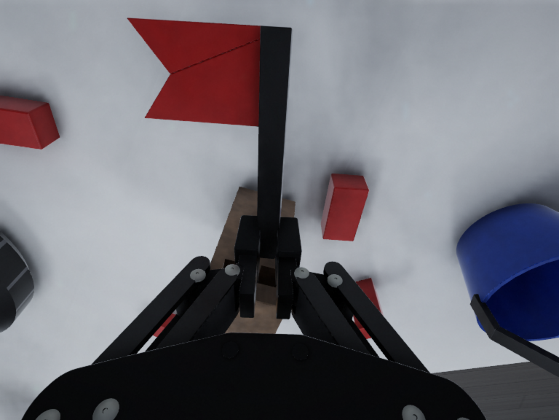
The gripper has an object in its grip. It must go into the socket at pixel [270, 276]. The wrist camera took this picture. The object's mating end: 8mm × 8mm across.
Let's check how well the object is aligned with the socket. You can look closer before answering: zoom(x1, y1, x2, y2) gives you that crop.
zoom(180, 160, 360, 340)
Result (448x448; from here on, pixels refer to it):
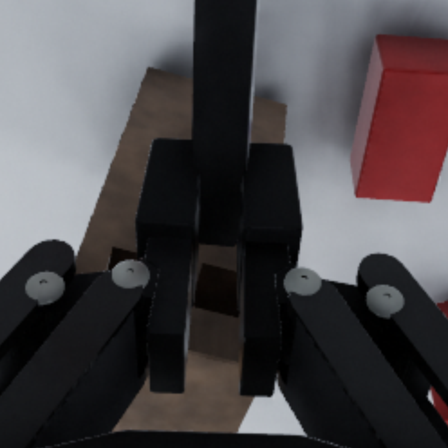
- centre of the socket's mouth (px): (224, 290)
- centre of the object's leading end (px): (218, 235)
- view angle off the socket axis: 41.0°
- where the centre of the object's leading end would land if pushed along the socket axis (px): (192, 310)
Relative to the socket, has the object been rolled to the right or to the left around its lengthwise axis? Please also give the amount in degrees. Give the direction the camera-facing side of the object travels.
left, 0.4°
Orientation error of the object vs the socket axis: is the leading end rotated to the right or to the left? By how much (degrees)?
right, 13.1°
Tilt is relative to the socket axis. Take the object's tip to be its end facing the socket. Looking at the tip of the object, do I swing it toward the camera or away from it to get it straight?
Away
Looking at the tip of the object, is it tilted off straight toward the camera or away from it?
Toward
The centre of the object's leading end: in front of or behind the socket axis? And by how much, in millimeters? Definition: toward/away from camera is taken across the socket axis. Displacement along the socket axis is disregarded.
in front, 7 mm
